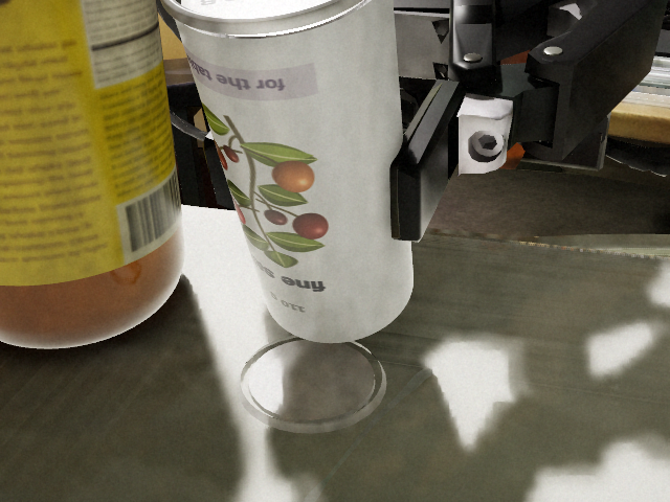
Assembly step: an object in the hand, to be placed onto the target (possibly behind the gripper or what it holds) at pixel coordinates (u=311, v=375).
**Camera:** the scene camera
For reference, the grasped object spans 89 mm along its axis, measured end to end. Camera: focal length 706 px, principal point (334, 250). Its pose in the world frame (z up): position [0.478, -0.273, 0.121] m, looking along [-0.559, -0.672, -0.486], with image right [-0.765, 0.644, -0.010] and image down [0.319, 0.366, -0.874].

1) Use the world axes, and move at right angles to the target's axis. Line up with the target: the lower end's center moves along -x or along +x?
+x
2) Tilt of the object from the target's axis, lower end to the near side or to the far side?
Far side
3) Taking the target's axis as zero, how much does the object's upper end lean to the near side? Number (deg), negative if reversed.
17.8
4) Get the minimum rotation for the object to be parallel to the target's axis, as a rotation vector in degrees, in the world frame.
[9, -17, 0]
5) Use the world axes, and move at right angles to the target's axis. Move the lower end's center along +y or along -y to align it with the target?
+y
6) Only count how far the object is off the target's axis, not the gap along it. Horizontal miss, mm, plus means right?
7.7 mm
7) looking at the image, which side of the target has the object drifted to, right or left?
right
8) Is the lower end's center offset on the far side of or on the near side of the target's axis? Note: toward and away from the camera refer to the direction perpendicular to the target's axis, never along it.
Far side
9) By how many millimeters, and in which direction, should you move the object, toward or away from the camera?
12.6 mm toward the camera
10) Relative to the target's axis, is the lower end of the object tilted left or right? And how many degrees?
7.3° right
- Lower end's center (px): (338, 281)
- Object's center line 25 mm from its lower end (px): (325, 215)
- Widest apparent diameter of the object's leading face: 150 px
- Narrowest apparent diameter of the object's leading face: 113 px
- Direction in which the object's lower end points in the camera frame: [0.13, 0.68, 0.73]
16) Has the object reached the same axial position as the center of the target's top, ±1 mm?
No
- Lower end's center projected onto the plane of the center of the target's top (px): (338, 346)
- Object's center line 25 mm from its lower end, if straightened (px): (337, 197)
